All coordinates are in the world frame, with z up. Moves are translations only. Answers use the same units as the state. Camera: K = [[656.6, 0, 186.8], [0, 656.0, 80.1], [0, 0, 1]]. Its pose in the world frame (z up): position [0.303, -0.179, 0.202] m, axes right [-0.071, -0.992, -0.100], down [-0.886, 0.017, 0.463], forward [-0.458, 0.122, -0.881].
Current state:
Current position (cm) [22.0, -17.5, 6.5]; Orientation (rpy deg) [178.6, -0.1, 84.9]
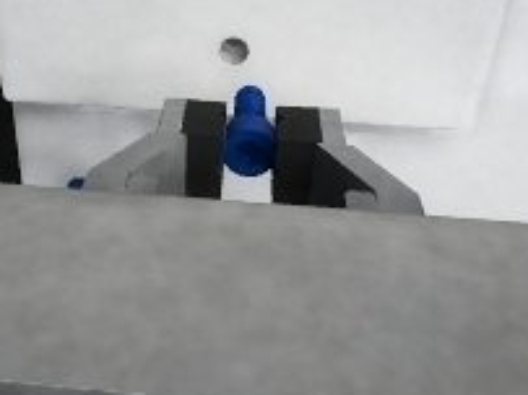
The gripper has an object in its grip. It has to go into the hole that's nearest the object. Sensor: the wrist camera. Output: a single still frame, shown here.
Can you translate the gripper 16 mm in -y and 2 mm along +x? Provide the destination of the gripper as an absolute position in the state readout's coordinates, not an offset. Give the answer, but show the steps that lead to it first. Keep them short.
Now at [22.0, -17.5, 6.5]
Move by [0.2, -1.6, 0.0]
x: 22.0 + 0.2 = 22.2
y: -17.5 - 1.6 = -19.1
z: 6.5 + 0.0 = 6.5
Answer: [22.2, -19.1, 6.5]
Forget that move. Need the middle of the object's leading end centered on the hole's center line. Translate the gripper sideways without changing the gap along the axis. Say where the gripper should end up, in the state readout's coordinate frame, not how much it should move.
[22.0, -16.9, 6.5]
